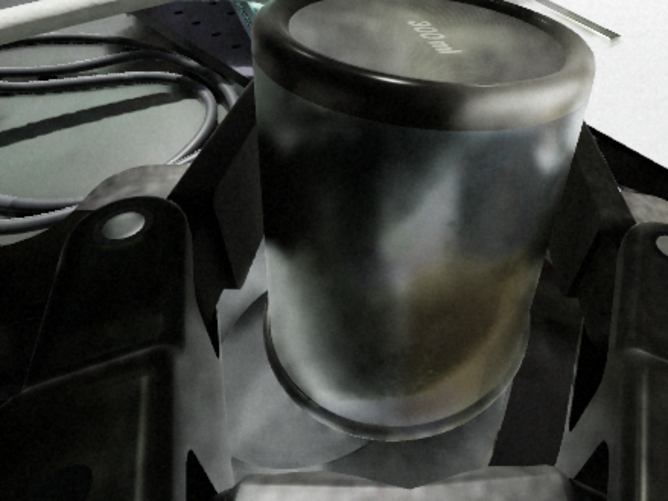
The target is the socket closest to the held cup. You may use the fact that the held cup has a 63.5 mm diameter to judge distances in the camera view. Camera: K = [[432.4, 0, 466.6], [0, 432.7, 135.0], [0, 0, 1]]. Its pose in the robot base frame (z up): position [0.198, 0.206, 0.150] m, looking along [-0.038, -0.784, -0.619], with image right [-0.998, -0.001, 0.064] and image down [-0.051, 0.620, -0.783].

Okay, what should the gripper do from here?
Swing the held cup's top 7° to the left and 6° toward the viewer, pivoting on its bottom. Move the held cup 21.2 mm to the left and 10.7 mm away from the viewer. Then push it straight in.
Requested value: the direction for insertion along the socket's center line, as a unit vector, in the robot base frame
[0.00, 0.00, -1.00]
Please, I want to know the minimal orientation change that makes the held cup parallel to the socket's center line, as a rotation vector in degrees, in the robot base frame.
[-8, 5, 0]
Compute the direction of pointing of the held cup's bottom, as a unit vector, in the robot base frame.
[0.08, 0.14, -0.99]
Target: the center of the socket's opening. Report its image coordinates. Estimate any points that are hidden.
(322, 323)
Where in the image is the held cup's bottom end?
(403, 299)
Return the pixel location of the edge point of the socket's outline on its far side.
(313, 232)
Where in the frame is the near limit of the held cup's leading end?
(442, 435)
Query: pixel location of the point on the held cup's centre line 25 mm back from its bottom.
(411, 224)
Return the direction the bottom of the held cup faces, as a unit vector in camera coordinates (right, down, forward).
[-0.14, 0.85, 0.50]
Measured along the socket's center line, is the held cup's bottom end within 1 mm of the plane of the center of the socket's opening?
no
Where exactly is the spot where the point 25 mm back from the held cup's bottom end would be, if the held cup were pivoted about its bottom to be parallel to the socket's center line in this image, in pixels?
(400, 235)
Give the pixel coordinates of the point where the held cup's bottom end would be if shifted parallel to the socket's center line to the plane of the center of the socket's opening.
(405, 336)
